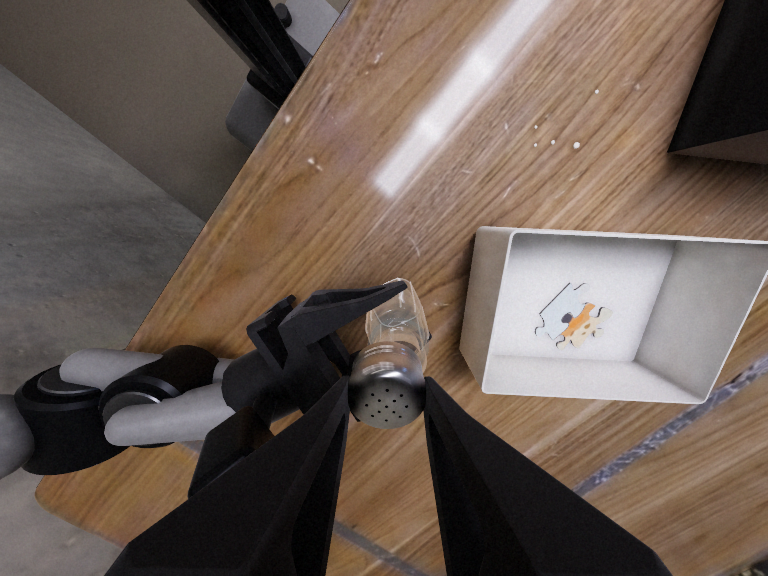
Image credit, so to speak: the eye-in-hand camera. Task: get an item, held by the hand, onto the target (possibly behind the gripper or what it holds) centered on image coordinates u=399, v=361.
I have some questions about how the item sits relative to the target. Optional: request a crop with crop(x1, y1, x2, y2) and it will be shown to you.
crop(340, 310, 470, 440)
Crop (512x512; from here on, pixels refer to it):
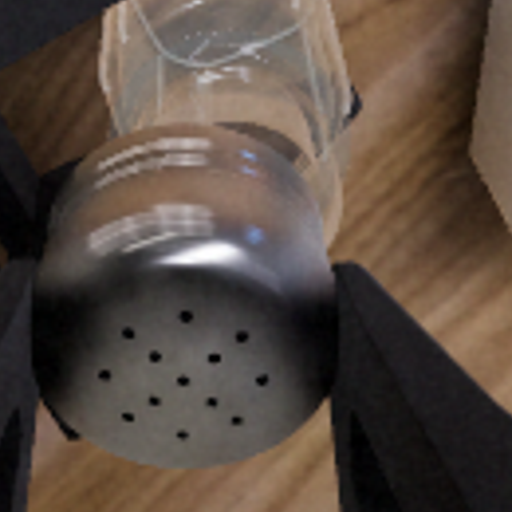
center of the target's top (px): (234, 202)
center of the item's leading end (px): (185, 238)
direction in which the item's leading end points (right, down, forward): [0.02, -0.37, 0.93]
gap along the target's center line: 15.5 mm
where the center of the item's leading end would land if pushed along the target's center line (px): (186, 171)

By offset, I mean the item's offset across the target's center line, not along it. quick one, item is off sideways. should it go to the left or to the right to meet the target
to the right

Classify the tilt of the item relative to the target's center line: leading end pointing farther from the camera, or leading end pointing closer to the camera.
closer

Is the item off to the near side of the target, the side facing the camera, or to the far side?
near

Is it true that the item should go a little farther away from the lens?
Yes

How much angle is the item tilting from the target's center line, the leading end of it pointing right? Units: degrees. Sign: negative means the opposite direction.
0
